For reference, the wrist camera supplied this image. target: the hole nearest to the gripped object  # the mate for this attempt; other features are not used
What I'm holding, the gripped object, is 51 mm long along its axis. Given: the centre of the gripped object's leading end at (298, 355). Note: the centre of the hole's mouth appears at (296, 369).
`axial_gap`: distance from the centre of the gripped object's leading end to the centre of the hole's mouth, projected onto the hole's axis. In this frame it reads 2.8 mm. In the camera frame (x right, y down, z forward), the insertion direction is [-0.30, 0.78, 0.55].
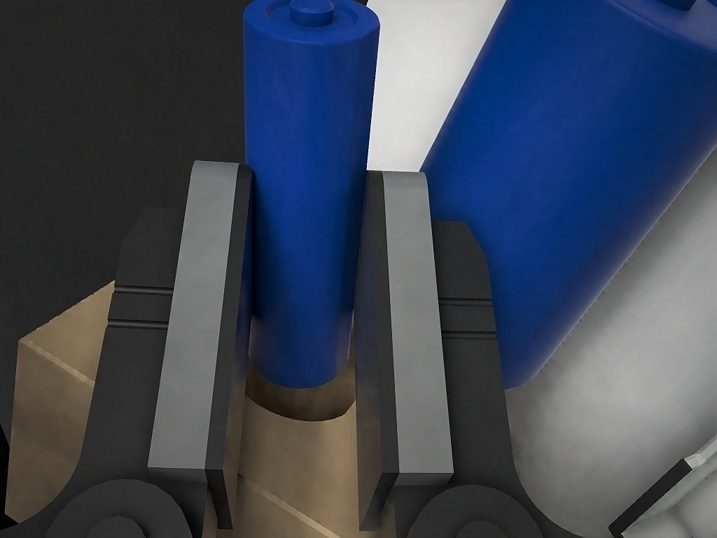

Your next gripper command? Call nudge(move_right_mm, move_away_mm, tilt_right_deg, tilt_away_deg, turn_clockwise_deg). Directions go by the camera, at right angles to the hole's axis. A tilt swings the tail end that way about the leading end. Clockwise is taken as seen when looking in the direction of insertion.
nudge(0.4, 0.1, 12, 6, 0)
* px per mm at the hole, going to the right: 6.9
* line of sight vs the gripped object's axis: 45 deg
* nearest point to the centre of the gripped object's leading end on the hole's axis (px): (301, 356)
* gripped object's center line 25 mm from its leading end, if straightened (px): (349, 211)
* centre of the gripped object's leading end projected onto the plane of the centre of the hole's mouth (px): (293, 369)
